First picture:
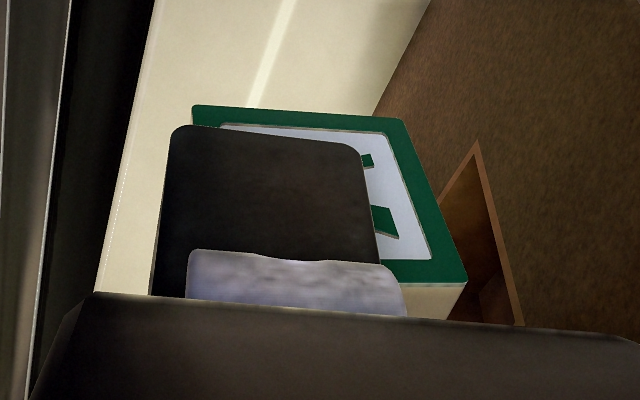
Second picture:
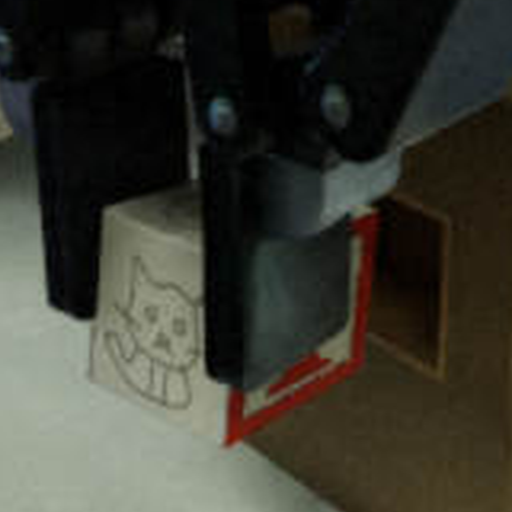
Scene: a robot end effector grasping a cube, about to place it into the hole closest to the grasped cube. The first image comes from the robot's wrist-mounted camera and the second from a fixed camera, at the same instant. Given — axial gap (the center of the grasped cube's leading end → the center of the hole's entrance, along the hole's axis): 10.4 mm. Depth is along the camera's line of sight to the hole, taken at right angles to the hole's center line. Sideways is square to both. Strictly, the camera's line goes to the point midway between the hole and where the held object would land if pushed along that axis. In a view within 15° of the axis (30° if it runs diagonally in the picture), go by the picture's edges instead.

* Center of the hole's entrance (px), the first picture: (441, 294)
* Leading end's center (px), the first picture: (398, 266)
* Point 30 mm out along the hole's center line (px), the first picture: (251, 253)
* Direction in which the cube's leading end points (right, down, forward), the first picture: [0.96, 0.03, 0.28]
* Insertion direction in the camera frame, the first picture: [0.94, 0.23, 0.25]
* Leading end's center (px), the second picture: (305, 263)
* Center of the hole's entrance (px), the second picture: (377, 265)
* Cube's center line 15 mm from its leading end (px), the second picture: (237, 292)
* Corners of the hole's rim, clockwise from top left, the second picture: (319, 160), (444, 222), (437, 372), (319, 302)
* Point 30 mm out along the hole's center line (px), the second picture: (231, 346)
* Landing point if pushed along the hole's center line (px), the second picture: (352, 238)
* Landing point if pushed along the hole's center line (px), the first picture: (464, 281)
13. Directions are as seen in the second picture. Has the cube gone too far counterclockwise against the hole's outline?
Yes
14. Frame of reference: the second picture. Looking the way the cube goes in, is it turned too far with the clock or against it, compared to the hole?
Against it
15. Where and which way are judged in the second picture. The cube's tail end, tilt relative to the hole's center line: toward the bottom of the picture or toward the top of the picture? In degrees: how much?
Up, 2.9°
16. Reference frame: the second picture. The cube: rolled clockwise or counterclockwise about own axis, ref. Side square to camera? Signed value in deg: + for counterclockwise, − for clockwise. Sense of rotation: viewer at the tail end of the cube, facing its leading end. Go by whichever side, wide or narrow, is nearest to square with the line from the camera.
-35.5
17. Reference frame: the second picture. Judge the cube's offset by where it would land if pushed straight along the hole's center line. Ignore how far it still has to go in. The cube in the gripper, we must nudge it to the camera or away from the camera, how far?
To the camera, 3.4 mm.
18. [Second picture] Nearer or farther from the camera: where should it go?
nearer
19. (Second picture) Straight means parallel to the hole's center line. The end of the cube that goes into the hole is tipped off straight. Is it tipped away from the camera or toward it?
away
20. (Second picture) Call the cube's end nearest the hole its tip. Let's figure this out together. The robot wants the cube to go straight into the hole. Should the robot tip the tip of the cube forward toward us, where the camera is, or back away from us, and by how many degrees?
Forward toward us, 11.1 degrees.
